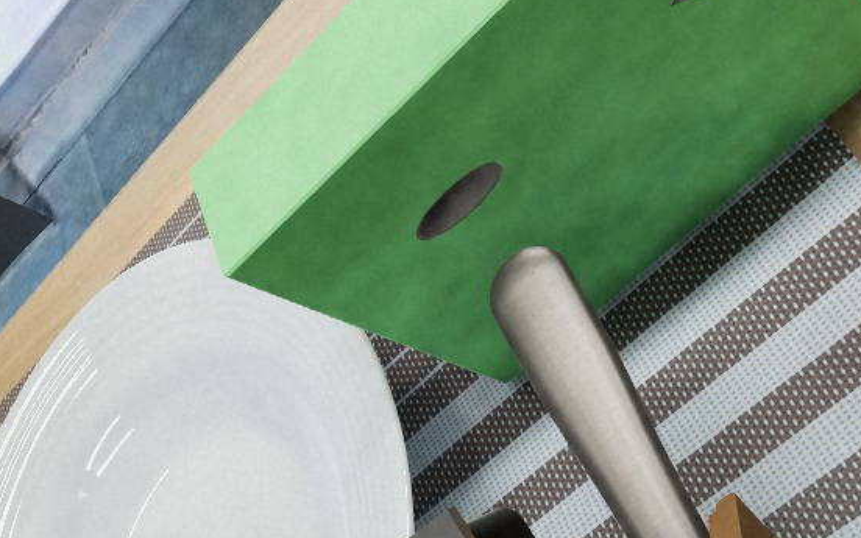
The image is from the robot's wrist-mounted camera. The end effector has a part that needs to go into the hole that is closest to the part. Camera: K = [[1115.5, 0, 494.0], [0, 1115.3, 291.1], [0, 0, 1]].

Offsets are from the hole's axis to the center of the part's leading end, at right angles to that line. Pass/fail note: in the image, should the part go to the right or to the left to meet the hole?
To the left
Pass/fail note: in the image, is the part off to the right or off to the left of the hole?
Off to the right
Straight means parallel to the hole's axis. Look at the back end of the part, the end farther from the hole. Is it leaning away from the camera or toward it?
Away
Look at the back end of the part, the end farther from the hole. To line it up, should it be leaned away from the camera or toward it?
Toward it
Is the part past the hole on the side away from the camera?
Yes
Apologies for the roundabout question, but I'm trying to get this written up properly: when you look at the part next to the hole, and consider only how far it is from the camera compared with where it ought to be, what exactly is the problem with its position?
It's too far from the camera
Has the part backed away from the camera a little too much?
Yes
